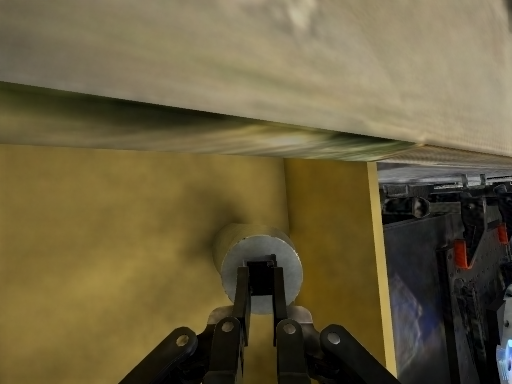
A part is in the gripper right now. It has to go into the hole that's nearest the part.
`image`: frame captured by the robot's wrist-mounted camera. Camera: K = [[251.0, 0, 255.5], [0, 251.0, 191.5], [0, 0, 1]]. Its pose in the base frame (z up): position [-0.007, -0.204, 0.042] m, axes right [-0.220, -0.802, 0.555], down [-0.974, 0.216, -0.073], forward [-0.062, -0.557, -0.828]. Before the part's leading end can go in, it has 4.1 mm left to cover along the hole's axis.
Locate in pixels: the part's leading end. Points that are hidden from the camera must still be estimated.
[259, 275]

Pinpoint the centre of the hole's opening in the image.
[261, 275]

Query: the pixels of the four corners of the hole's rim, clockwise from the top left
[241, 259], [275, 253], [281, 291], [248, 296]

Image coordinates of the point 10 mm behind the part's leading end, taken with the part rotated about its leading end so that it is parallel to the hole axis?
[259, 282]

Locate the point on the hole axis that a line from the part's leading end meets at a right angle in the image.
[261, 278]

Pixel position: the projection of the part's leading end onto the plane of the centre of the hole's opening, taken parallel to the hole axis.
[260, 273]

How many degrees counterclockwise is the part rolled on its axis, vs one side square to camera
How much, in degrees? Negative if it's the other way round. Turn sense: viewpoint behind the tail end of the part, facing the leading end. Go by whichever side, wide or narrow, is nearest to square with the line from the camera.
0.4

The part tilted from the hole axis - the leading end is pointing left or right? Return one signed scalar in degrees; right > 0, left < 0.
-1.6

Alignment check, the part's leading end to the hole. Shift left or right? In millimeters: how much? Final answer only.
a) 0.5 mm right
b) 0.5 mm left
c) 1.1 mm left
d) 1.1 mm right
d

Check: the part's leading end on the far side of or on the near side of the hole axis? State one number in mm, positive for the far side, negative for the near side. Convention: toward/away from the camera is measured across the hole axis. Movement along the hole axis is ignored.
-1.5

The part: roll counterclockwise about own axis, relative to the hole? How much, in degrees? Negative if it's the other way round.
-8.8

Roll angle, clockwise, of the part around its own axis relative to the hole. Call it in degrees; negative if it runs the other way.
8.8

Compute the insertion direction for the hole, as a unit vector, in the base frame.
[0.00, -0.60, -0.80]

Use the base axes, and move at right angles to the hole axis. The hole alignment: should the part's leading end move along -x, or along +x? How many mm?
1.7 mm -x

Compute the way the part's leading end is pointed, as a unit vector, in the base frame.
[0.07, -0.59, -0.80]

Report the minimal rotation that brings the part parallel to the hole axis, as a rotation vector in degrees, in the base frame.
[-1, 3, -3]

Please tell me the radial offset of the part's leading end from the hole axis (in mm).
1.9
